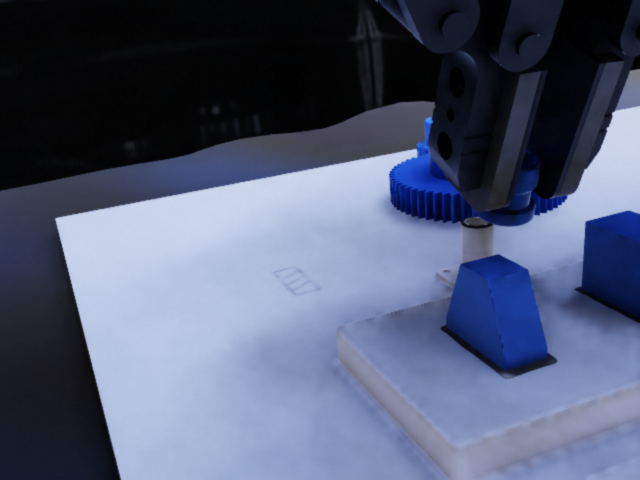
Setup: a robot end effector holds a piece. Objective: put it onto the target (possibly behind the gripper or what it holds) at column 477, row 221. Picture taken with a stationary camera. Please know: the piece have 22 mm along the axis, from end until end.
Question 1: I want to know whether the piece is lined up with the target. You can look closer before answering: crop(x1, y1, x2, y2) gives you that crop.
crop(430, 140, 590, 300)
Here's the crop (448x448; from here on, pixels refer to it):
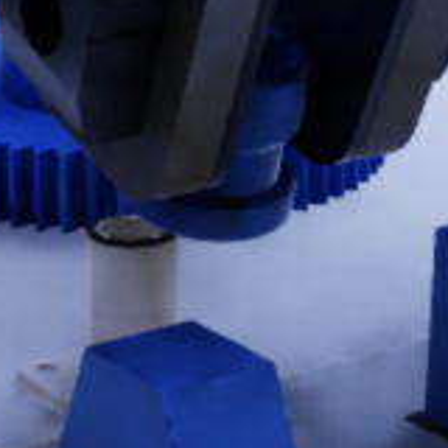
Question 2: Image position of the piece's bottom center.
(205, 204)
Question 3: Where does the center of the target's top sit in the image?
(133, 227)
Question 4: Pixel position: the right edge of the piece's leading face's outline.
(290, 212)
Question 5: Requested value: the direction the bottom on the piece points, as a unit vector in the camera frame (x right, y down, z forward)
[-0.01, 0.85, 0.53]
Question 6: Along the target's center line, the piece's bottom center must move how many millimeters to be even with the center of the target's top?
4.1 mm
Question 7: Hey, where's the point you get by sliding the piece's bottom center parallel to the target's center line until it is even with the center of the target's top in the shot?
(206, 247)
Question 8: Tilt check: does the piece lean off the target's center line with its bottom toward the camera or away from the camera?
Away
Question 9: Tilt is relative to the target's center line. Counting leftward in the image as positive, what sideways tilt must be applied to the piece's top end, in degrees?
8°
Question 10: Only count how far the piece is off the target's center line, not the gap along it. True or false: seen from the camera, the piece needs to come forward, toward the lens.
False
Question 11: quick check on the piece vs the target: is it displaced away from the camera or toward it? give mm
toward the camera, 5.9 mm
